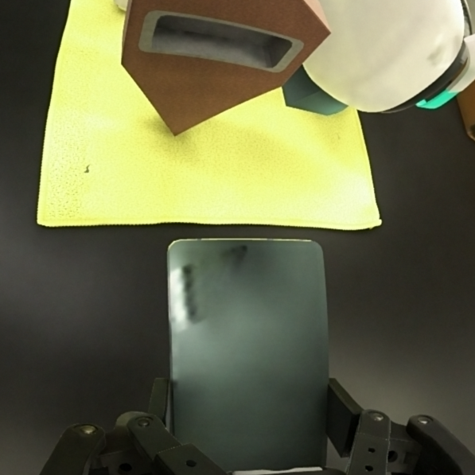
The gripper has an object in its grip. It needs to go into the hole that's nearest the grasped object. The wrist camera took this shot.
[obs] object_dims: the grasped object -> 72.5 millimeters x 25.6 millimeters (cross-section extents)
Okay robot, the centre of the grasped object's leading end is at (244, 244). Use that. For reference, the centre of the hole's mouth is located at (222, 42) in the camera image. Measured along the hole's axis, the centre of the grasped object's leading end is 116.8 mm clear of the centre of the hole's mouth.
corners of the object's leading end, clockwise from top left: (171, 237), (319, 238), (302, 251), (173, 251)
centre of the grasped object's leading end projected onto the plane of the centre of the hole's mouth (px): (224, 55)
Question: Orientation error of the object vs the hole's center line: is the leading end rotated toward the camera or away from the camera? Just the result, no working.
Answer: away
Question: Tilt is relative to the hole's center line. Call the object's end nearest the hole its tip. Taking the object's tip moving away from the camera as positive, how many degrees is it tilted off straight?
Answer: 3.9°
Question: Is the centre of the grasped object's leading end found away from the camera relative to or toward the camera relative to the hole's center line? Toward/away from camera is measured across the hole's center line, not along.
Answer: away
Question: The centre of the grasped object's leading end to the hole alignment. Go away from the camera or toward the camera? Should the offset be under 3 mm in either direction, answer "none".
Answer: toward
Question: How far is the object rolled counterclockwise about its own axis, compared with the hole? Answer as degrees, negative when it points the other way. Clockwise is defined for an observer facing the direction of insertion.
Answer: 13.5
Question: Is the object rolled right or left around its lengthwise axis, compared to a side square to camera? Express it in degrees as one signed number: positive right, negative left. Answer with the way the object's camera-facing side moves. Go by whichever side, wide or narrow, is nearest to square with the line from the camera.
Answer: 10.9
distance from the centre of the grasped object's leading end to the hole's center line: 12.7 mm
